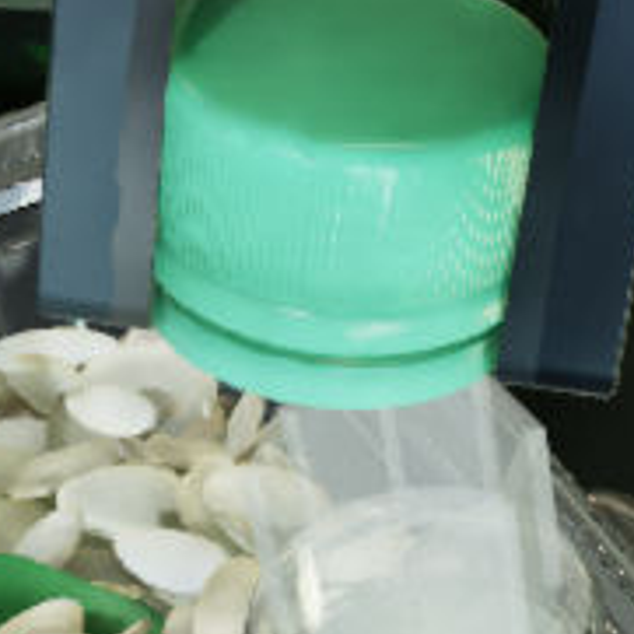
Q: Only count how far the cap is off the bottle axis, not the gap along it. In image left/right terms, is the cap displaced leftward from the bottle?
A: Yes
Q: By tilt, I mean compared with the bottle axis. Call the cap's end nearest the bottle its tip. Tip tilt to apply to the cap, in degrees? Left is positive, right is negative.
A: -13.6°
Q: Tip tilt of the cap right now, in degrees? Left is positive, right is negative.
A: +13.6°
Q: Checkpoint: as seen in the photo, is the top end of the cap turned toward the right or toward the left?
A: right
